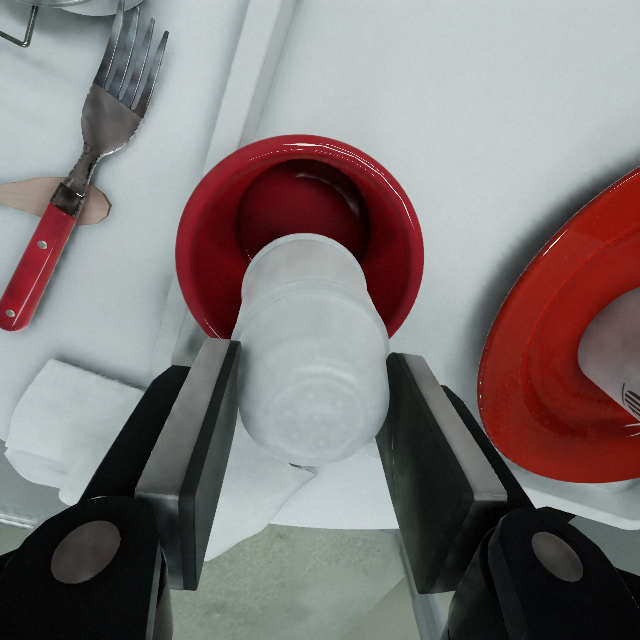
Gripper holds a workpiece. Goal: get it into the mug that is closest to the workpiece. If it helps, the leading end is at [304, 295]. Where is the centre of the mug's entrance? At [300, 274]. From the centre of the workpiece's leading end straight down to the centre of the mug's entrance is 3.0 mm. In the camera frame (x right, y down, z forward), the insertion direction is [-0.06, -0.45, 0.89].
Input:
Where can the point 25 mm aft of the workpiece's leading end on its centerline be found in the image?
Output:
[307, 321]
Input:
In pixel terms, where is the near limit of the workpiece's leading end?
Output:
[302, 232]
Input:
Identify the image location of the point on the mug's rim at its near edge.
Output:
[296, 151]
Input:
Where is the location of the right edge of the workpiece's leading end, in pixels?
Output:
[365, 293]
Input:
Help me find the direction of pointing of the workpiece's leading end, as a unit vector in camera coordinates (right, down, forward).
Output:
[-0.07, -0.39, 0.92]
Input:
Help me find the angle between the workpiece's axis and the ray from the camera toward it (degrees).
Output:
19
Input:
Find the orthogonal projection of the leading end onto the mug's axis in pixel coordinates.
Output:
[300, 276]
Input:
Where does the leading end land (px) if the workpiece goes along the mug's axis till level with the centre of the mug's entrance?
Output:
[304, 292]
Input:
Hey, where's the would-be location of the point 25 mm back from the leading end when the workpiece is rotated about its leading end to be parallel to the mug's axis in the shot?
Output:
[306, 326]
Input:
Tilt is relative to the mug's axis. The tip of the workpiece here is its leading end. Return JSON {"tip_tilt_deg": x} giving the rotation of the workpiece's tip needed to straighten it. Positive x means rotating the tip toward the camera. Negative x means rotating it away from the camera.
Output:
{"tip_tilt_deg": 4}
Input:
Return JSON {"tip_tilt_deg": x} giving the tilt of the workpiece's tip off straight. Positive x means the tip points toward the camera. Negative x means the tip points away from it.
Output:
{"tip_tilt_deg": -4}
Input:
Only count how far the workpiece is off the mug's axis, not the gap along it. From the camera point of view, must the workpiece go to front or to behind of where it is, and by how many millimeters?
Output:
To front, 7.3 mm
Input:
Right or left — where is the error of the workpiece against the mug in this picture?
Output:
Right
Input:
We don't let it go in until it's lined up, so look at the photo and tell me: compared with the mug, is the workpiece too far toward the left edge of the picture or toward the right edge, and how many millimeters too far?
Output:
Toward the right edge, 1.2 mm
